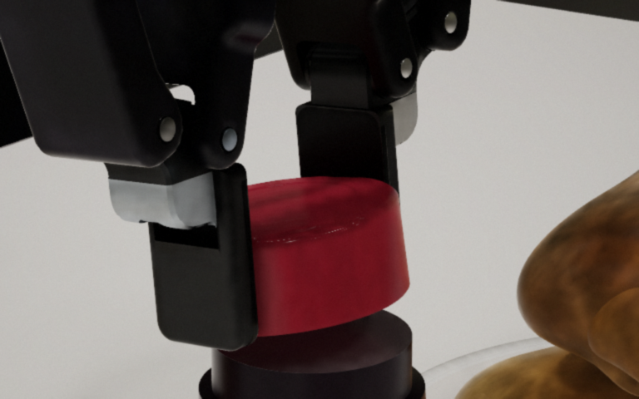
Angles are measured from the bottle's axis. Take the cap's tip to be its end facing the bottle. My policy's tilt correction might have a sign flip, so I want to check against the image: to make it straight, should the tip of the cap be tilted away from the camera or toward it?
The tip should be tilted away from the camera.

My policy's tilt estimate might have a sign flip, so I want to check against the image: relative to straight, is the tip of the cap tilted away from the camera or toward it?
The tip is tilted toward the camera.

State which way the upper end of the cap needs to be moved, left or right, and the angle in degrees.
Right, 7 degrees

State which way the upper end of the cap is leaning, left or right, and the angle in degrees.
Left, 7 degrees

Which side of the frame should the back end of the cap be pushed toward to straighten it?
Right

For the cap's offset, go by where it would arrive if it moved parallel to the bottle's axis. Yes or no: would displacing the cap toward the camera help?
Yes

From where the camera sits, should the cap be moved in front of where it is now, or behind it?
in front

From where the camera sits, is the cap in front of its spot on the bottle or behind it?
behind

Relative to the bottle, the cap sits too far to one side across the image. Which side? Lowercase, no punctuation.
left

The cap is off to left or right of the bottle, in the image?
Left

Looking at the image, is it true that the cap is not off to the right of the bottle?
Yes
